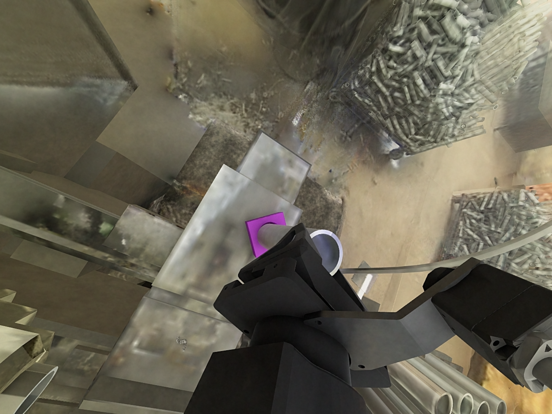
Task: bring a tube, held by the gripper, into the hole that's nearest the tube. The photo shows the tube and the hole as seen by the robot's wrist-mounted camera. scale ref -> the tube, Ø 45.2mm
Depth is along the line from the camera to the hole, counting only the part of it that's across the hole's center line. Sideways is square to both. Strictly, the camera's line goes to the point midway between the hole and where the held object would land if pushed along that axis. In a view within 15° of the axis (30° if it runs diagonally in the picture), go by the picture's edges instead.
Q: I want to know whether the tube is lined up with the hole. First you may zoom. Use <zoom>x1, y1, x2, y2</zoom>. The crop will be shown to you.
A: <zoom>230, 170, 330, 270</zoom>
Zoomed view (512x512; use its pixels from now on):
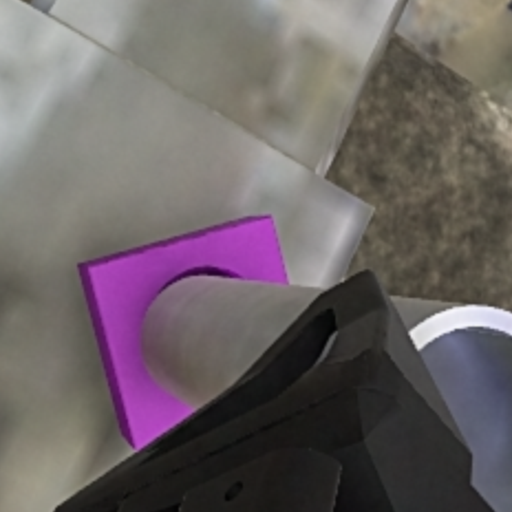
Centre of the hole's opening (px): [207, 329]
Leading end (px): [201, 338]
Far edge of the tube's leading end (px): [256, 359]
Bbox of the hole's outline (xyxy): [146, 266, 266, 392]
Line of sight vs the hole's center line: 18°
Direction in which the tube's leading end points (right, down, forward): [-0.33, 0.06, 0.94]

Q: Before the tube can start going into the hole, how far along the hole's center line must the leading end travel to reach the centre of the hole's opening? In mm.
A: Unclear at this size: probably 0 to 23 mm. A closer look would help.
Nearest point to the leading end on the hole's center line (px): [210, 330]
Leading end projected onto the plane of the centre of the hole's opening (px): [199, 337]

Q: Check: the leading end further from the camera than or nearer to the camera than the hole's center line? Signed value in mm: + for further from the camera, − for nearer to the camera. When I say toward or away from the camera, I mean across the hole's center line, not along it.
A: -2

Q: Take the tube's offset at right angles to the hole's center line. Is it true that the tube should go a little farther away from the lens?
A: Yes

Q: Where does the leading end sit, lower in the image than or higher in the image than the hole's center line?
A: Lower

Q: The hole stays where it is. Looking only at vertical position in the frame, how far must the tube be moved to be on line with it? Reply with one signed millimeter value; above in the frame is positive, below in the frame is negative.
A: +4 mm

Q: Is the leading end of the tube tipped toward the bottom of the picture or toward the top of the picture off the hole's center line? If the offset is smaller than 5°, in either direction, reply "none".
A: none
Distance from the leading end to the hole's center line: 4 mm
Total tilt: 1°
